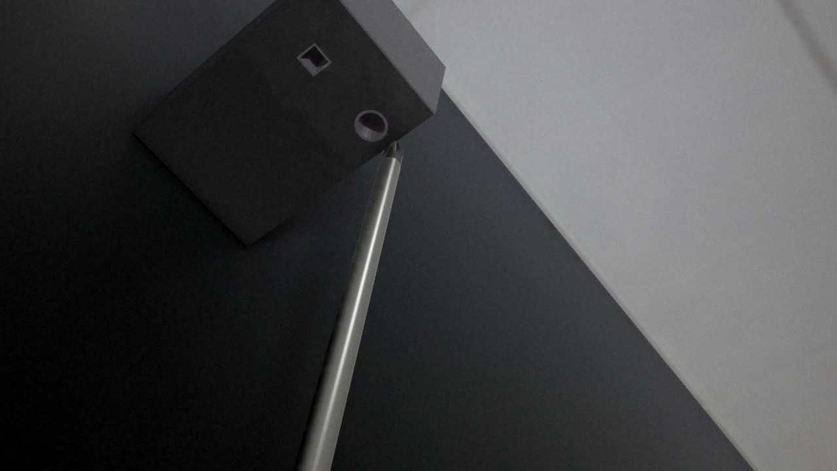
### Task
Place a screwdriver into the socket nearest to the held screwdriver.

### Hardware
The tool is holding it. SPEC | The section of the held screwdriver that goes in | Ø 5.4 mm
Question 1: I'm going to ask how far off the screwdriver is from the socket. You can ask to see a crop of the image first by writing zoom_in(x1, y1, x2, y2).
zoom_in(330, 80, 470, 220)
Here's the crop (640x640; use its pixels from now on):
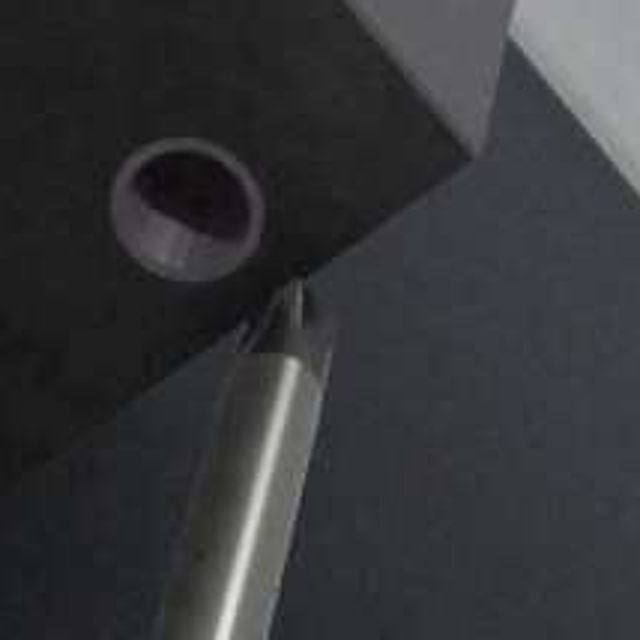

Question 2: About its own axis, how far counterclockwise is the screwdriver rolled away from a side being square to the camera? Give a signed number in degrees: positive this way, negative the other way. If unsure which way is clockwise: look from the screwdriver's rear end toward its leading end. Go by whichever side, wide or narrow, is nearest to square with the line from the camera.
-29

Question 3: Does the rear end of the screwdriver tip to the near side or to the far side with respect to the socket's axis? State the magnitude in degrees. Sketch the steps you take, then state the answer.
If it were straight, the screwdriver would be seen about 26° from end-on
It's seen about 27° from end-on
Its rear end leans 27 - 26 = 1° to the far side, so its leading end points to the near side
=> 1° to the far side

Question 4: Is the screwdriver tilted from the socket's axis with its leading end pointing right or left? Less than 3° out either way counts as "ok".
ok

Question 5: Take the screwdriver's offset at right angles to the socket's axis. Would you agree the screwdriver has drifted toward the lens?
No

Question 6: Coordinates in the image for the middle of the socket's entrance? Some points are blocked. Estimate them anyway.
[187, 210]

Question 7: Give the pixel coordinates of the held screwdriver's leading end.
[299, 288]

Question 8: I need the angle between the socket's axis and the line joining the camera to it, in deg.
26

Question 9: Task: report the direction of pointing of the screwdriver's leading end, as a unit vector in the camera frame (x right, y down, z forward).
[0.09, -0.54, 0.84]

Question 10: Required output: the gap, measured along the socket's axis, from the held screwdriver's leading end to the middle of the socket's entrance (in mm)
1.5

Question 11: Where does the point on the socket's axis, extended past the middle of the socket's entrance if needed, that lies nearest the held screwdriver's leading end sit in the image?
[182, 221]

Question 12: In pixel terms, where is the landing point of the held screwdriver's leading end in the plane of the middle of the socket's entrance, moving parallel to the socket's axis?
[303, 277]

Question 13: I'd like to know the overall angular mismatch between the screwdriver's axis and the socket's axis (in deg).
1
